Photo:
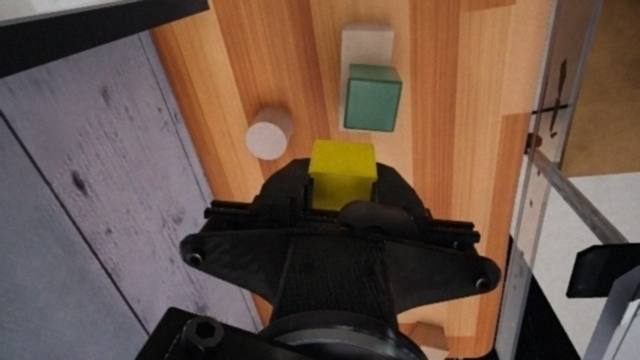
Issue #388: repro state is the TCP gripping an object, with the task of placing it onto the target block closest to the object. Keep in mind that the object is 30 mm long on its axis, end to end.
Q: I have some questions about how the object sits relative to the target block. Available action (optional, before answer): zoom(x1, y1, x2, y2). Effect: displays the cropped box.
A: zoom(290, 30, 480, 220)
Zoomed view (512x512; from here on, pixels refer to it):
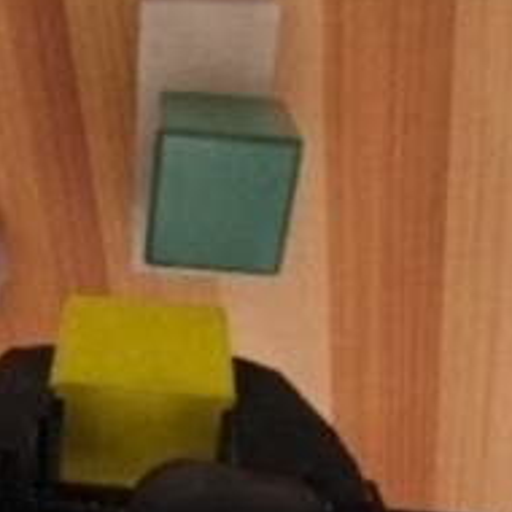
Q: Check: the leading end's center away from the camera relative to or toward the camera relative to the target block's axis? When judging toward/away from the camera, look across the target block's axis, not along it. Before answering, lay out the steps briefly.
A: Leading end at (140, 365), target block at (220, 206)
Gap along the axis ≈ 25.5 mm
Pushed straight on, it lands at (144, 304)
Its miss has a component of 95.6 px away from the camera
Scale that way ≈ 4.6 px/mm
Offset = 95.6 / 4.6 = 20.8 mm
=> away
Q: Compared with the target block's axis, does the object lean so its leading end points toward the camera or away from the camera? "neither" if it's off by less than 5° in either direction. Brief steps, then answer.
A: Leading end at (140, 365)
30 mm back along its center line: (134, 461)
If it were straight, that would be at (134, 458)
The difference has a component of 2.4 px away from the camera
At about 5.13 px/mm, that's 2.4 / 5.13 = 0.5 mm
Its tail end leans asin(0.5 / 30) = 1° that way, so its leading end points toward the camera
=> neither
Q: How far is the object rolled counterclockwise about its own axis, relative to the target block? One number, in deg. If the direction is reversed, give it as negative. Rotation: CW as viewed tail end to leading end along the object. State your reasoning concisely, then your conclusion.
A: Across its leading end, its midline runs from (63, 358) to (217, 371)
Matched to the target block, that would run from (63, 358) to (217, 371)
So it's rolled about 0°
=> 0
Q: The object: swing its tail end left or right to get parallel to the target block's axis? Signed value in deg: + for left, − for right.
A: 0
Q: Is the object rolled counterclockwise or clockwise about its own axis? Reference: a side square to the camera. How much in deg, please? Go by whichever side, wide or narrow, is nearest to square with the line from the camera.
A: clockwise, 2°
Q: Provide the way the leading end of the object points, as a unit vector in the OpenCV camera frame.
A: [0.08, -0.55, 0.83]
